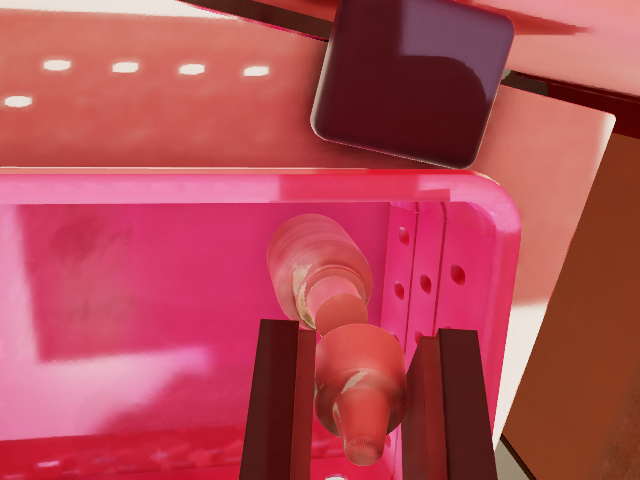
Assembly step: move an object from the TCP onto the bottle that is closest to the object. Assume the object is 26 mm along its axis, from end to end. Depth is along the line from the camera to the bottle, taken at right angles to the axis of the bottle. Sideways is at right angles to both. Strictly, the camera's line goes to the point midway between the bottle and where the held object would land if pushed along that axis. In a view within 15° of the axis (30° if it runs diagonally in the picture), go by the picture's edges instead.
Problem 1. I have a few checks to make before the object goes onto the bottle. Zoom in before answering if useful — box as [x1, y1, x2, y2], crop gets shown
[260, 240, 500, 480]
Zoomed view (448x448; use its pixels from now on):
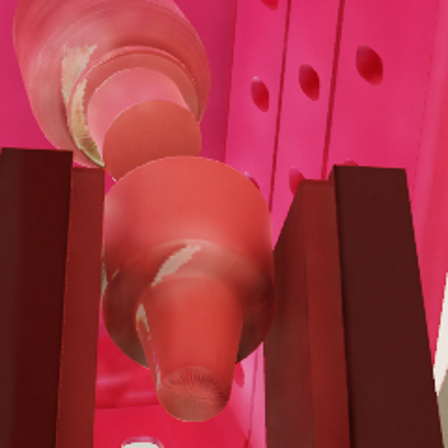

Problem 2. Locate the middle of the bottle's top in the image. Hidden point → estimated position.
(152, 147)

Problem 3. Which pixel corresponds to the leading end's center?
(183, 226)

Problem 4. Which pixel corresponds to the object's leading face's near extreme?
(148, 159)

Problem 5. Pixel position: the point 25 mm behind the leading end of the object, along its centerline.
(193, 393)

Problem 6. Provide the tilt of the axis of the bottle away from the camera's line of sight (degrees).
28 deg

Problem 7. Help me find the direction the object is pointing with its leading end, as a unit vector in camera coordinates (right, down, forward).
[0.01, -0.45, 0.89]

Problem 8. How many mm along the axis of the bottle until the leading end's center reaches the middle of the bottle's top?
24.0 mm

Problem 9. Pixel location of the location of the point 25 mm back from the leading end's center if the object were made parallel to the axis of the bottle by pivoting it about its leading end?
(248, 359)

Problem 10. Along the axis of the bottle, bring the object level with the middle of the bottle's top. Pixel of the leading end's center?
(137, 134)

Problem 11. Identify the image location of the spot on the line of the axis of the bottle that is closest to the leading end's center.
(199, 240)

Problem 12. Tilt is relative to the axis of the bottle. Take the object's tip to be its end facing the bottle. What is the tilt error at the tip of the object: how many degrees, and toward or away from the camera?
3° toward the camera

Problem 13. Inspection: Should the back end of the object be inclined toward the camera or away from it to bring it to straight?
The back end should be inclined 3° toward the camera.

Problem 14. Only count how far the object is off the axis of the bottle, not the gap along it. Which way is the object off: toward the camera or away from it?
Toward the camera, 2.5 mm.
